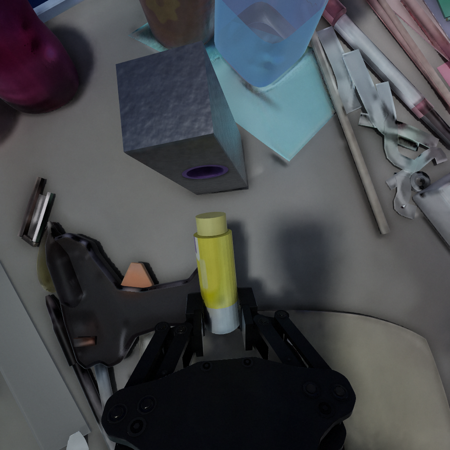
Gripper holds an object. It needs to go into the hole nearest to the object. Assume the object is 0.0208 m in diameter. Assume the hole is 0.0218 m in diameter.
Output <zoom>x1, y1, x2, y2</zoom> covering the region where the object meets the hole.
<zoom>80, 70, 330, 320</zoom>
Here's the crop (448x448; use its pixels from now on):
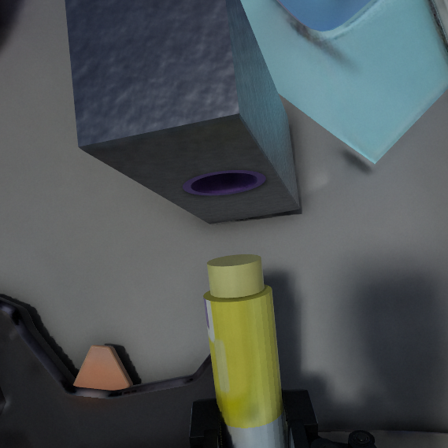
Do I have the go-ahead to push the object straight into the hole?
Not yet. Tilt the object's back end 19° to the near side, pivoting on its leading end. Move the object 10.8 mm to the far side. Then slide it straight in.
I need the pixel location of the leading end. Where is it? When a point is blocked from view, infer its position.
(233, 260)
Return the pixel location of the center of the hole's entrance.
(224, 183)
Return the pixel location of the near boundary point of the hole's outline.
(223, 173)
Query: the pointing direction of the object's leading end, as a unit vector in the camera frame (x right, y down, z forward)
[-0.10, -0.97, -0.23]
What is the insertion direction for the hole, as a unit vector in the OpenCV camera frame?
[-0.12, -0.99, 0.10]
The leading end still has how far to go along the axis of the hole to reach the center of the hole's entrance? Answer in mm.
26.5 mm
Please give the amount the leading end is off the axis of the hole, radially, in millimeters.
10.8 mm
